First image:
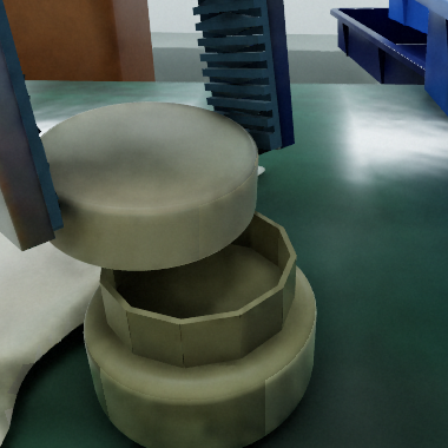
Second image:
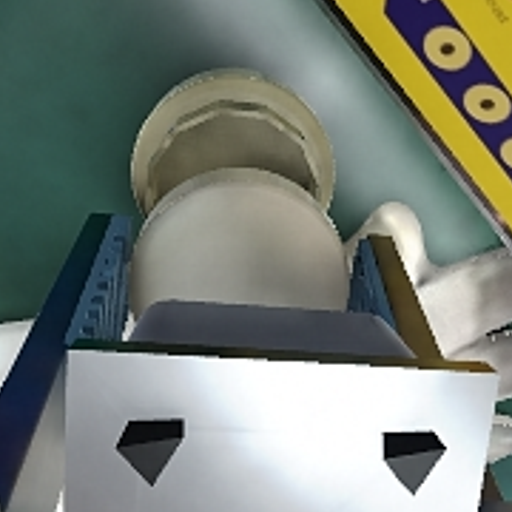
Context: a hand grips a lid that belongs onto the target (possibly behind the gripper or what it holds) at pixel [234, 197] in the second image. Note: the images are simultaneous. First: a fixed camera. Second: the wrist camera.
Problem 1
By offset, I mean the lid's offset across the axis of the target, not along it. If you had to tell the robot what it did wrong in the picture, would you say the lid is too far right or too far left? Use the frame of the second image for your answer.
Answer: I'd say it's too far right.
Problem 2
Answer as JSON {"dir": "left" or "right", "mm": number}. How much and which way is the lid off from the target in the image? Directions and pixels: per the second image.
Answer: {"dir": "right", "mm": 1.3}
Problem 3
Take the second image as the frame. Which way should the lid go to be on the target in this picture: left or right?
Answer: left
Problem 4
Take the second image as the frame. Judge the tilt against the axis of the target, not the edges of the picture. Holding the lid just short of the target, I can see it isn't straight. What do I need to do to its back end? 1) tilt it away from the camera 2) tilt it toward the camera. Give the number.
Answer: 1
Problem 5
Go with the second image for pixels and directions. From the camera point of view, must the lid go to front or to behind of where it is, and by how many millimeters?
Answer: To front, 16.0 mm
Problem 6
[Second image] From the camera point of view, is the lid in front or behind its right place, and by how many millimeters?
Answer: Behind, 16.0 mm
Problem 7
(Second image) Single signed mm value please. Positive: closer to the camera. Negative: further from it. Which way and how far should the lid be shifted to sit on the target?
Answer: 16.0
